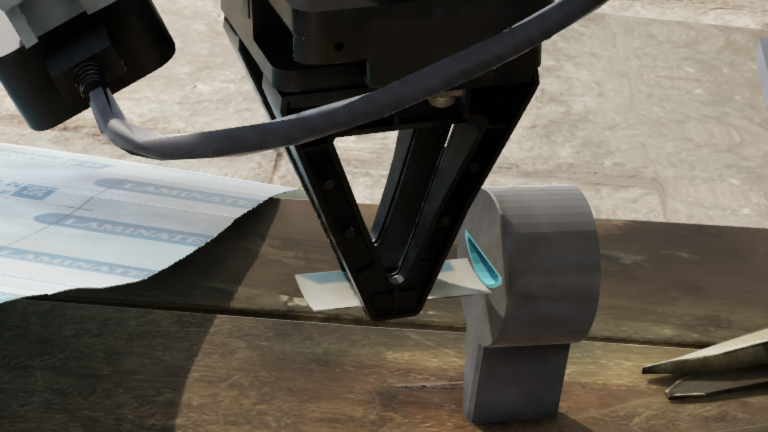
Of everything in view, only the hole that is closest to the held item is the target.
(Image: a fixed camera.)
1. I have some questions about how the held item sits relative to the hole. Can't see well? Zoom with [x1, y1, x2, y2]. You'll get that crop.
[230, 50, 580, 400]
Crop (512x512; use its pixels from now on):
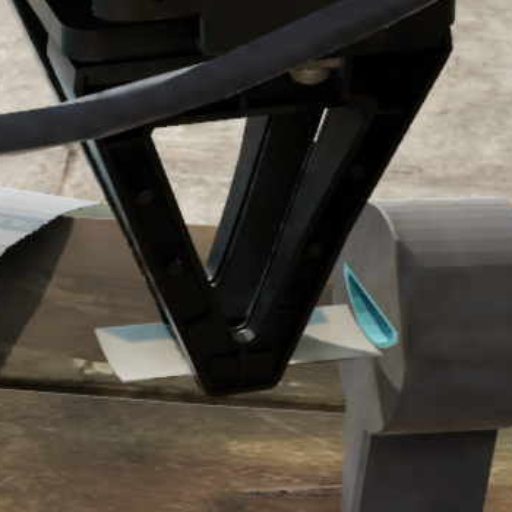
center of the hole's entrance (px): (368,317)
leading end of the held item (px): (365,333)
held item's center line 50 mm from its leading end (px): (108,358)
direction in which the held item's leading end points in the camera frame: [0.96, -0.09, 0.26]
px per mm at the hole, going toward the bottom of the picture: 5.2
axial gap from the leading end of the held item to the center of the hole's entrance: 3.2 mm
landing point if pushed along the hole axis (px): (381,332)
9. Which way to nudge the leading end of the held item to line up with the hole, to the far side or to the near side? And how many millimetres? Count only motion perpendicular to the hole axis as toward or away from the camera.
far side, 7.2 mm
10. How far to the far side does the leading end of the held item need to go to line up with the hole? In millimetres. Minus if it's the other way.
7.2
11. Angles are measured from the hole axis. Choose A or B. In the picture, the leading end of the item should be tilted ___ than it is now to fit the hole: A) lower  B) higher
A
